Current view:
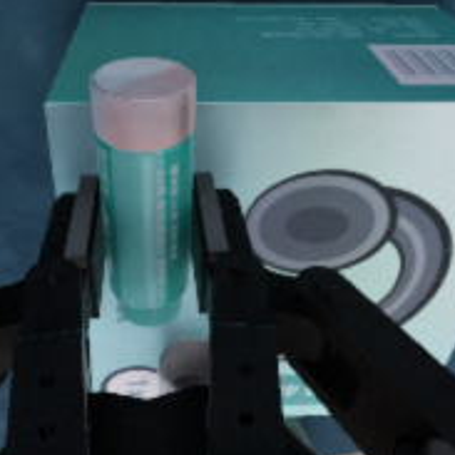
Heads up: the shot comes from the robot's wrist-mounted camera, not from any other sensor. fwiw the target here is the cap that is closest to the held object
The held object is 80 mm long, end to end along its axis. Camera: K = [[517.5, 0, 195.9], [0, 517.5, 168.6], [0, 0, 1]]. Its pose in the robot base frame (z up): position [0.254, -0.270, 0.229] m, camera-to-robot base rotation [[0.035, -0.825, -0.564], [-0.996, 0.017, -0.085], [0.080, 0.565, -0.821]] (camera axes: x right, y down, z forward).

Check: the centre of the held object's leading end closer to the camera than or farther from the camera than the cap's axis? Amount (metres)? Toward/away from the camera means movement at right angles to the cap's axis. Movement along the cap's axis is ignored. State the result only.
closer, 0.0028 m
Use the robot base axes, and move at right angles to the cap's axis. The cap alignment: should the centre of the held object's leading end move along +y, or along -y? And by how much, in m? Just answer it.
-y, 0.0150 m
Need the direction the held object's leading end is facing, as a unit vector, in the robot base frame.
[-1.00, -0.01, 0.00]
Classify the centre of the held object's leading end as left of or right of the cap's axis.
left
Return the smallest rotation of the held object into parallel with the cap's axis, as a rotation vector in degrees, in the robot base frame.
[0, 1, 0]
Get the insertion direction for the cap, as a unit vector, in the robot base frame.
[-1.00, 0.00, 0.02]
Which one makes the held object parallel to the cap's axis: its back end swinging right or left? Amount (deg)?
right, 0.3°
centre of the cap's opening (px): [192, 364]
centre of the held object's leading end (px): [150, 301]
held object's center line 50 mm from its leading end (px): [146, 176]
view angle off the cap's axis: 36.4°
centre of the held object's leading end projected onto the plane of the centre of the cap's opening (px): [152, 370]
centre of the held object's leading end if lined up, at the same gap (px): [195, 295]
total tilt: 1.2°
